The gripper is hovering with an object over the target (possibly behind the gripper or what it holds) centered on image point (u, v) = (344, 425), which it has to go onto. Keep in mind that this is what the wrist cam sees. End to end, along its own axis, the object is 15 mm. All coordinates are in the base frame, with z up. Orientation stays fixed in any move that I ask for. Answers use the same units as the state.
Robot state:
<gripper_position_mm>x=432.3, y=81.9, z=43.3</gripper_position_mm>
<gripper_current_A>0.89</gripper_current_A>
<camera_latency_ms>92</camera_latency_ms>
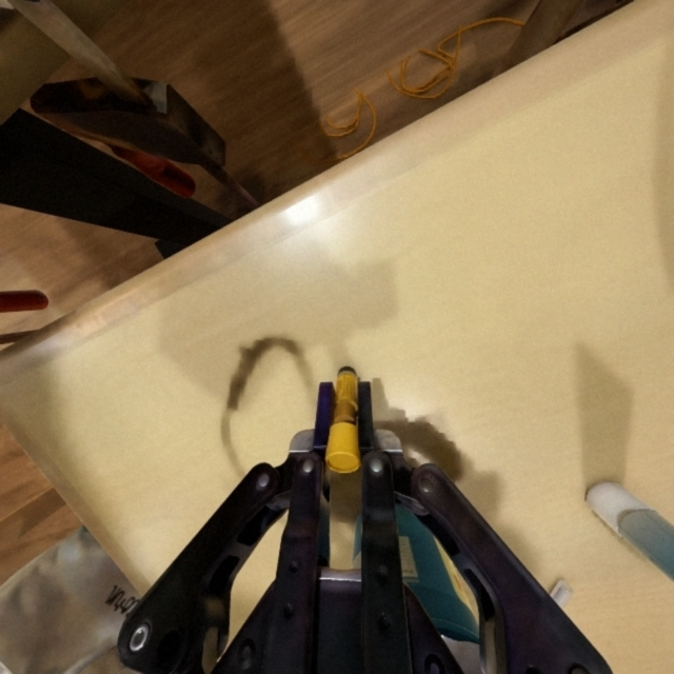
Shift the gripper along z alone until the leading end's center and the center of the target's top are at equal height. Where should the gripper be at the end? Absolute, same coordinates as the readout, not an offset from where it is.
x=432.3, y=81.9, z=39.8

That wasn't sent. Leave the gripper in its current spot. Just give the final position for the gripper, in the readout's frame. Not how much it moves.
x=432.3, y=81.9, z=43.3
